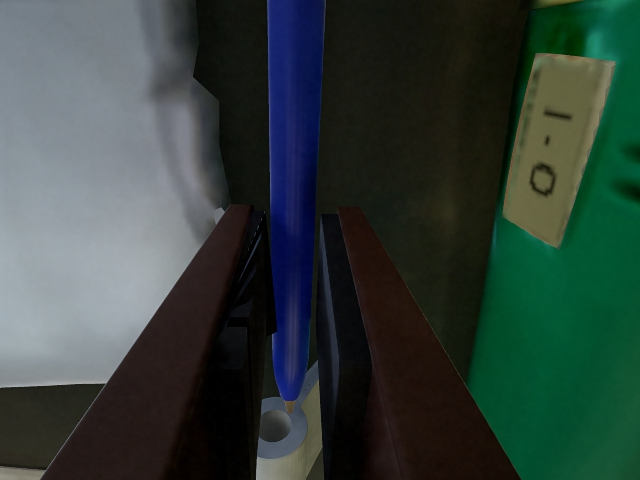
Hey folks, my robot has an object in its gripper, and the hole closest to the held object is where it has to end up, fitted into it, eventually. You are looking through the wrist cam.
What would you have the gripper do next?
Move the object 4 mm to the left and 1 mm nearer to the camera. Then guide it straight in.
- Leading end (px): [289, 414]
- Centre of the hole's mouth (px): [273, 425]
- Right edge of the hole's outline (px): [291, 424]
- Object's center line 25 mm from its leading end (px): [290, 339]
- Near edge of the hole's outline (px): [273, 442]
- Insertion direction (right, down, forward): [-0.04, 0.89, 0.46]
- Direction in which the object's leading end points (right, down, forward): [-0.05, 0.89, 0.46]
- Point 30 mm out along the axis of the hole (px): [270, 333]
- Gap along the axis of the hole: 2 mm
